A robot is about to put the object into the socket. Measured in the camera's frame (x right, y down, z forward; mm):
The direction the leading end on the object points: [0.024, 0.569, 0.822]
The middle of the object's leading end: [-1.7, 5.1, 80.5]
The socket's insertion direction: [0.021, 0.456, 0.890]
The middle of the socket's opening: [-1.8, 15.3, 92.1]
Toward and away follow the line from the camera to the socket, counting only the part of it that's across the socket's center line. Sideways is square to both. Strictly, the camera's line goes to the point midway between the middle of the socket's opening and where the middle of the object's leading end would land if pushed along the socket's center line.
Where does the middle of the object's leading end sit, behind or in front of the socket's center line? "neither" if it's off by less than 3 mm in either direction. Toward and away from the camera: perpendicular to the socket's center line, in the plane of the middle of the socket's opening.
Behind

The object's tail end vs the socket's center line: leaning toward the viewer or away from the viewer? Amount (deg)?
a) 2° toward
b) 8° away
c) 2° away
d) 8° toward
b

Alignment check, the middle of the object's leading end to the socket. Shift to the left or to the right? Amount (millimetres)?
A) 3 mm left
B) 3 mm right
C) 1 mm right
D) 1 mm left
D
